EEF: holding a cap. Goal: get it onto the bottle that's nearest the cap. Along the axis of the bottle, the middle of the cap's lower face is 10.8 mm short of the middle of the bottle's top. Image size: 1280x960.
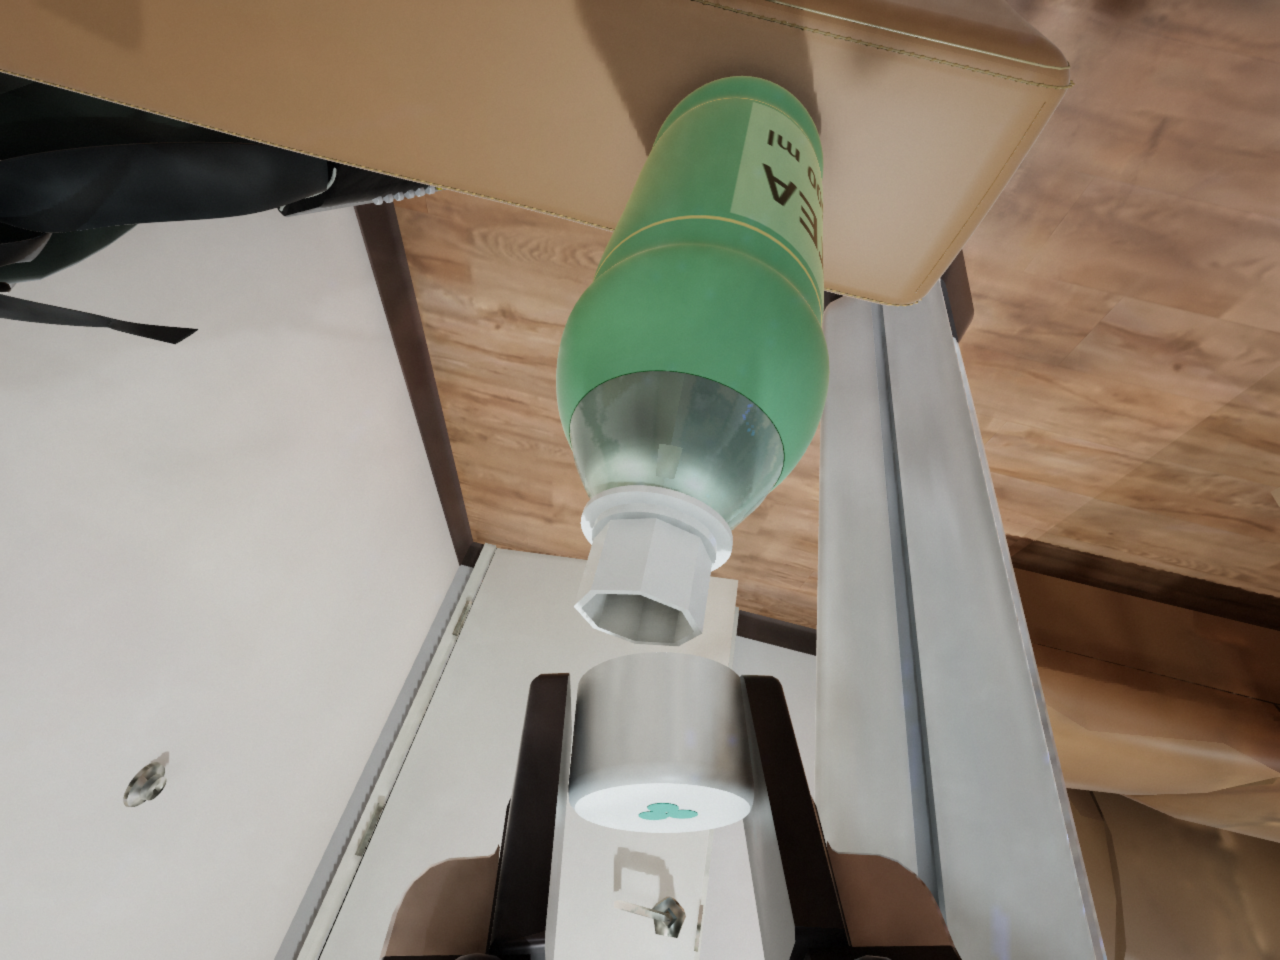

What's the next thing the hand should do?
Tilt the cap's rear end 11° left and 8° to the far side, pivoting on its leading end. Move the cap 7 mm left and 4 mm to the near side. Then guide it straight on.
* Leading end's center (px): (660, 692)
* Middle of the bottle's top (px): (637, 620)
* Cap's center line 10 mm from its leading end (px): (661, 750)
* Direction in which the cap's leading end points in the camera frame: [0.01, -0.71, 0.71]
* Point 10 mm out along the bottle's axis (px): (625, 672)
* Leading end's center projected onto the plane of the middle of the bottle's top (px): (670, 636)
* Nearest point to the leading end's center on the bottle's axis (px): (624, 676)
